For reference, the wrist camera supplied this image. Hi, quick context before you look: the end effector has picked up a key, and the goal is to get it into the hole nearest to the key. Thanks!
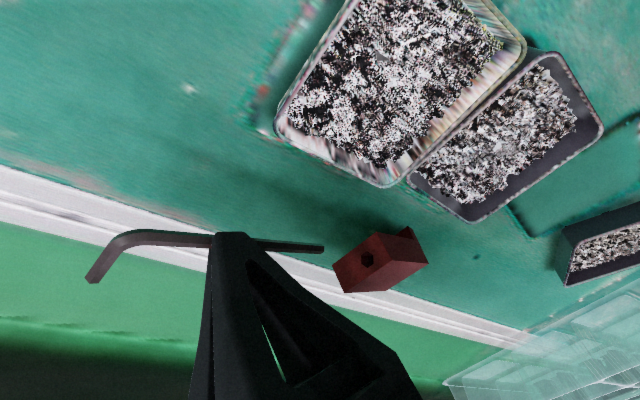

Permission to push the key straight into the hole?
No. Move the key 3.2 mm toward the bottom of the picture and 9.0 mm to the near side. Then push it straight in.
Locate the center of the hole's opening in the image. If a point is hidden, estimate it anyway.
[367, 259]
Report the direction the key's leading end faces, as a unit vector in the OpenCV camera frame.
[0.64, 0.16, 0.76]
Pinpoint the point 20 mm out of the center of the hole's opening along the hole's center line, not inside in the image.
[347, 257]
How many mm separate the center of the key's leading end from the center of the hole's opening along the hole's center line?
32.5 mm
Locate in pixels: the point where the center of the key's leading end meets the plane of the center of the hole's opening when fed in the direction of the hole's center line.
[354, 252]
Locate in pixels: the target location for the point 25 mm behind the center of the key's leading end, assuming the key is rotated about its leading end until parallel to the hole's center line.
[287, 245]
